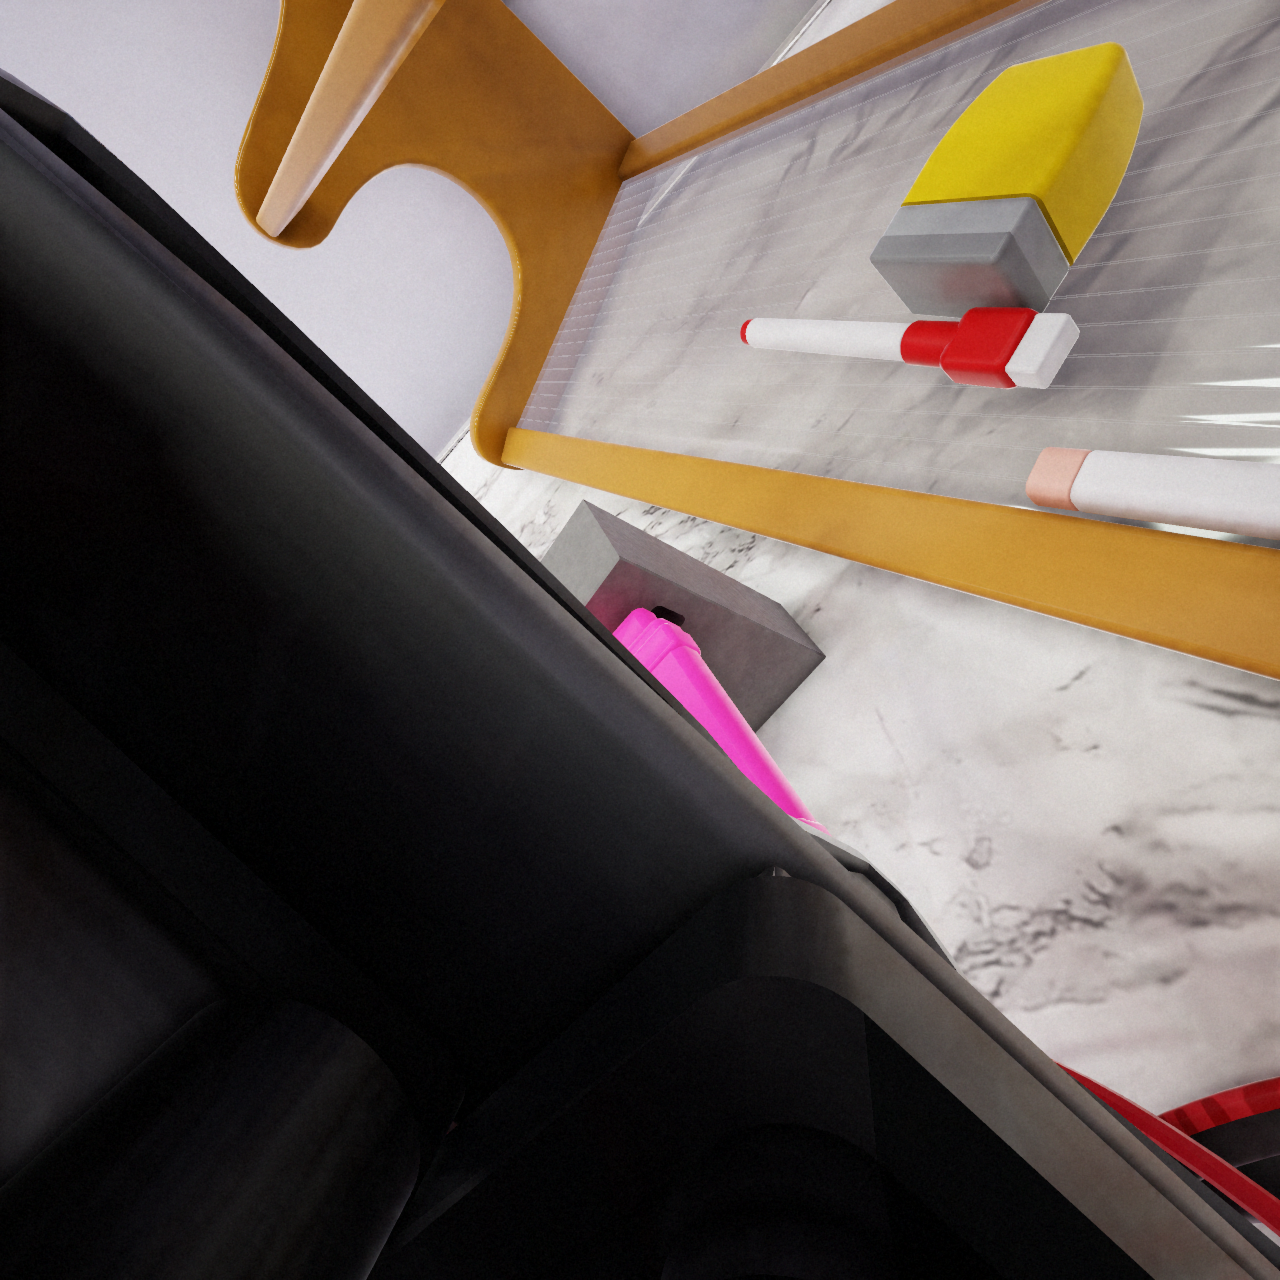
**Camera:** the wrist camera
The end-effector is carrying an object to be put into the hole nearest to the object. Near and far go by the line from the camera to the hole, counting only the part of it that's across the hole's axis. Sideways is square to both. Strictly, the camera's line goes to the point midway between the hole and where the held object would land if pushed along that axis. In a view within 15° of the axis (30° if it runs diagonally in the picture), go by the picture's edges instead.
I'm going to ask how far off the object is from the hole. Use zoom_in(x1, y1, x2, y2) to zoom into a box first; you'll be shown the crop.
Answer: zoom_in(520, 530, 730, 740)
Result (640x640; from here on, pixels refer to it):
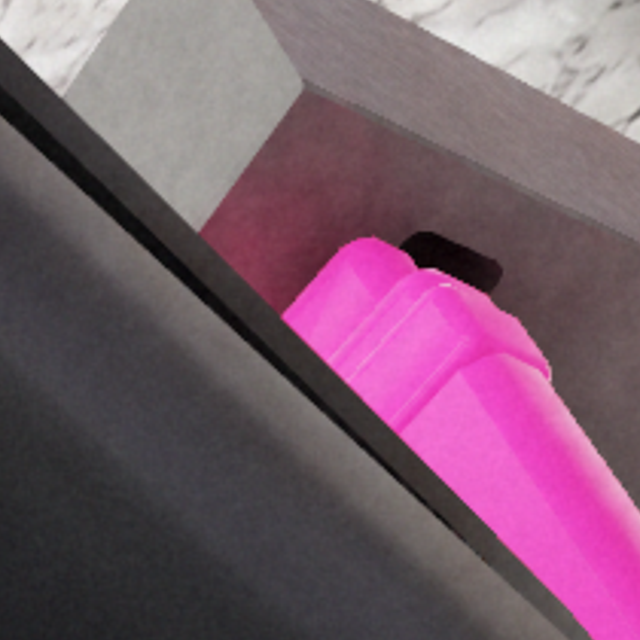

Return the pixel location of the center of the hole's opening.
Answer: (366, 369)

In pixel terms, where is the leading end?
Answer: (307, 316)

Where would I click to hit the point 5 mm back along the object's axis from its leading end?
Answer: (331, 356)

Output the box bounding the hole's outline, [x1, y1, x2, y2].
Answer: [224, 225, 511, 501]

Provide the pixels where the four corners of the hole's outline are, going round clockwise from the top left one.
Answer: (416, 225), (511, 267), (321, 501), (224, 470)

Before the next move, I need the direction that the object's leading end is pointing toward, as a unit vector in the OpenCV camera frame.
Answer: [-0.40, -0.63, 0.66]

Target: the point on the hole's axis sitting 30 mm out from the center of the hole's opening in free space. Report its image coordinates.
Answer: (511, 626)

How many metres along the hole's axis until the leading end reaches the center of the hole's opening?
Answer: 0.0011 m

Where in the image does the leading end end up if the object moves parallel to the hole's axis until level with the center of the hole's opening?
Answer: (302, 308)

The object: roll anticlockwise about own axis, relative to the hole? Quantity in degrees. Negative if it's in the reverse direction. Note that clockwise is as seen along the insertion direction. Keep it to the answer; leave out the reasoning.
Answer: -4.5

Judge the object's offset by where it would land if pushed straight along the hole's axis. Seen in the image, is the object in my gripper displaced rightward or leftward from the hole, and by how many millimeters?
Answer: Leftward, 2.1 mm

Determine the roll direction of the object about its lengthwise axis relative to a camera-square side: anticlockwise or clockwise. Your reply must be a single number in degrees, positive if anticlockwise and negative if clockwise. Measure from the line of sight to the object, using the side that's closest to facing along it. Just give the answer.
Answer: 25.1

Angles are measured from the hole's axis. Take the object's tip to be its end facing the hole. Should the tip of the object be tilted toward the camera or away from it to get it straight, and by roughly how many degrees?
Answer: Away from the camera, 3.5°

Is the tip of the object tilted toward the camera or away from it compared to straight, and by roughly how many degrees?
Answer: Toward the camera, 3.5°

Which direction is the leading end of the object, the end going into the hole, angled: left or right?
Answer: left

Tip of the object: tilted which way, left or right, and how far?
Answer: 1.8° to the left

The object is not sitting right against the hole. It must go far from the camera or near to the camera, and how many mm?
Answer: Far from the camera, by 9.8 mm.
